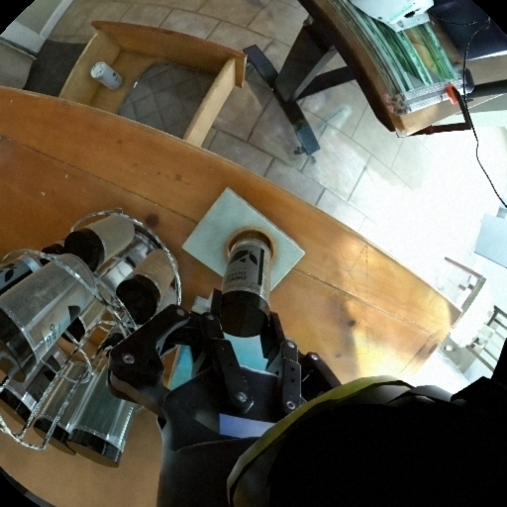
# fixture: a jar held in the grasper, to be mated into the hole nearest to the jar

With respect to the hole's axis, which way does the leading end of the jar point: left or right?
Right

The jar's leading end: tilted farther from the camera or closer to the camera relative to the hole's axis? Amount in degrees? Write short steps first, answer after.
Leading end at [250, 254]
50 mm back along its center line: [246, 287]
If it were straight, that would be at [254, 274]
The difference has a component of 12.1 px farther from the camera
At about 1.03 px/mm, that's 12.1 / 1.03 = 11.7 mm
Its back end leans asin(11.7 / 50) = 14° that way, so its leading end points closer to the camera
Final answer: Closer, 14 deg

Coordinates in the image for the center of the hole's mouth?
[250, 252]

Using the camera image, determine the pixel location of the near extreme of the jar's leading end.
[246, 237]

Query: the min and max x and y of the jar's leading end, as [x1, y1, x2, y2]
[231, 237, 270, 270]

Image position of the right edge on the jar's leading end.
[270, 252]

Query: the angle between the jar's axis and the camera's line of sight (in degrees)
36 deg

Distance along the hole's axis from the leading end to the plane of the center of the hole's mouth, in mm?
Can't tell exactly from this far: about 0 to 20 mm. A closer look would help.

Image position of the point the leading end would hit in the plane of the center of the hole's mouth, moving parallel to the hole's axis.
[250, 252]
